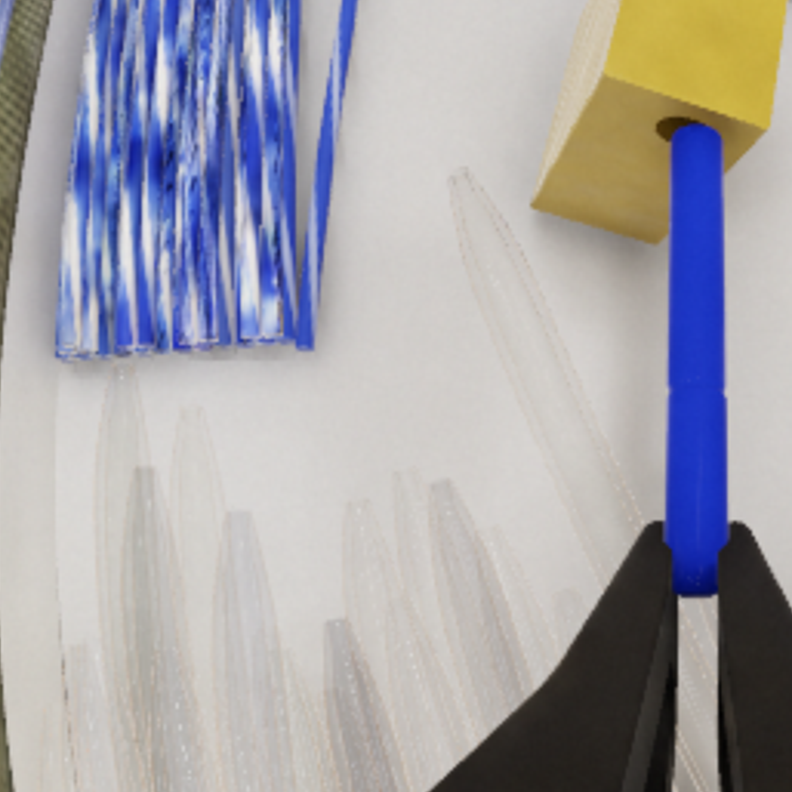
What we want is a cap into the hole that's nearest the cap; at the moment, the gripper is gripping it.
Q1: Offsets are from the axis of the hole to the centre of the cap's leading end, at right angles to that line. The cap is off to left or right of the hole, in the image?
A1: Right
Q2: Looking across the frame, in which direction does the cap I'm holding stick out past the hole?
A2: To the right.
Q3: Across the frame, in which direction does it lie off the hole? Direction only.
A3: right
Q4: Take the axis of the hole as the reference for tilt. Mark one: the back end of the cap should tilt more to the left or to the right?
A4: left
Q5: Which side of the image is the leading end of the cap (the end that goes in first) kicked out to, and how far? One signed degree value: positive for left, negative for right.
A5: 8.4°
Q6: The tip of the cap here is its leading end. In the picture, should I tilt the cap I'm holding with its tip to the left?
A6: No
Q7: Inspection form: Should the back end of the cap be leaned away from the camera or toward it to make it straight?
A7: The back end should be leaned 6.5° away from the camera.
